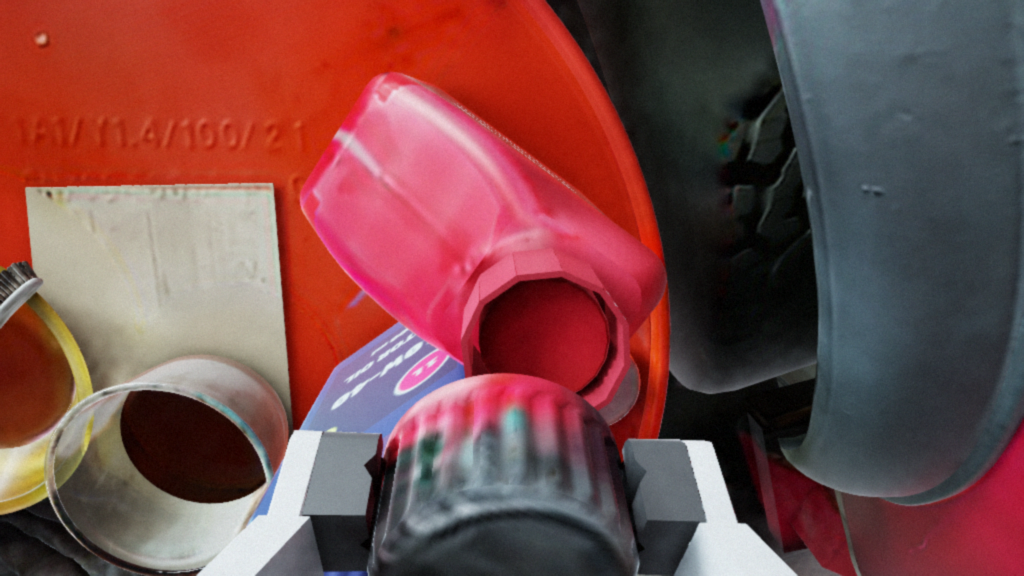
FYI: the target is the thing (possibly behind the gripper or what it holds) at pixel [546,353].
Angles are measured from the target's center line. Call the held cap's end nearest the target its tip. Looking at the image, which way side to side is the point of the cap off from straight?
Right
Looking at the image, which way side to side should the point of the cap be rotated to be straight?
Left
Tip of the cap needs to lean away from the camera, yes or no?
Yes
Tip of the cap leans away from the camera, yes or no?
No
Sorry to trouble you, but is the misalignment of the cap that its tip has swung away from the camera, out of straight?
No
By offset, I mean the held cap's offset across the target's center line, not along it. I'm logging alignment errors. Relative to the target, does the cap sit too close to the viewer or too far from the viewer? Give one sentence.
It sits too far from the viewer.
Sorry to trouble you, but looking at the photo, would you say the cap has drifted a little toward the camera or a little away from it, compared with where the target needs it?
away
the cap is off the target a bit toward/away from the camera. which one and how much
away, 11.7 mm
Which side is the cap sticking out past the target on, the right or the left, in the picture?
left
